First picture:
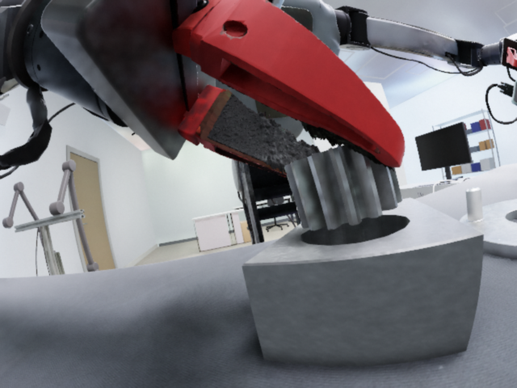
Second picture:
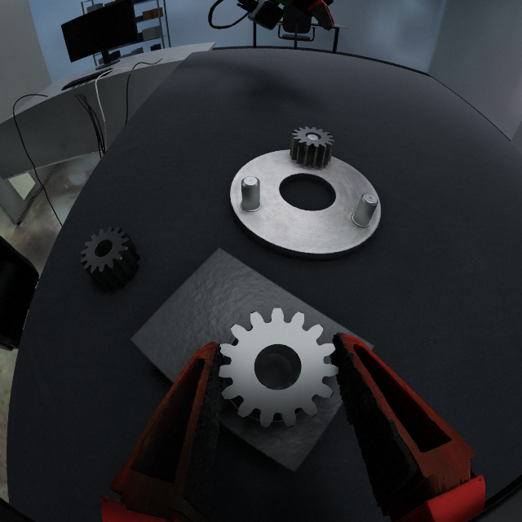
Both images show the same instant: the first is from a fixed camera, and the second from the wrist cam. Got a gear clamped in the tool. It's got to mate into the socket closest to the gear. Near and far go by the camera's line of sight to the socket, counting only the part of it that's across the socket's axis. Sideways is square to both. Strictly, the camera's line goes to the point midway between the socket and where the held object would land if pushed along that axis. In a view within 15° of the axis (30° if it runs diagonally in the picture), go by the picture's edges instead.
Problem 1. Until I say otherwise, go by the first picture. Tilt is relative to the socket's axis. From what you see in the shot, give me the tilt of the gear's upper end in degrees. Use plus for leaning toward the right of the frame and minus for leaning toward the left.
-5°

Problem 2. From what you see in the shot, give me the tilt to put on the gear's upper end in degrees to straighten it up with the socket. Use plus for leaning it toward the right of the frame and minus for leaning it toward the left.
5°

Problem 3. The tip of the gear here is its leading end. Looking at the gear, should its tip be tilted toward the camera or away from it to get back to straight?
toward
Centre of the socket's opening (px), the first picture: (354, 227)
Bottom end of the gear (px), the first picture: (351, 212)
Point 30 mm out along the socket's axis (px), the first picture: (341, 154)
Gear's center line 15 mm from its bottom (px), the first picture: (342, 176)
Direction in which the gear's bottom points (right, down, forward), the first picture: [0.29, 0.96, 0.01]
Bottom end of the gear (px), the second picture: (273, 370)
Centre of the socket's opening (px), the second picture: (272, 372)
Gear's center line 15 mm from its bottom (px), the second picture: (275, 368)
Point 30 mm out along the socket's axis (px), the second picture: (276, 359)
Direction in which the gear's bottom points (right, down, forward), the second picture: [-0.01, 0.46, 0.89]
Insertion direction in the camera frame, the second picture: [-0.01, 0.55, 0.84]
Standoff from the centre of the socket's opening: 6.6 mm
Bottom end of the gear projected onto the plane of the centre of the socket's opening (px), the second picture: (272, 372)
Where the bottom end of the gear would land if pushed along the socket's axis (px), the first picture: (354, 227)
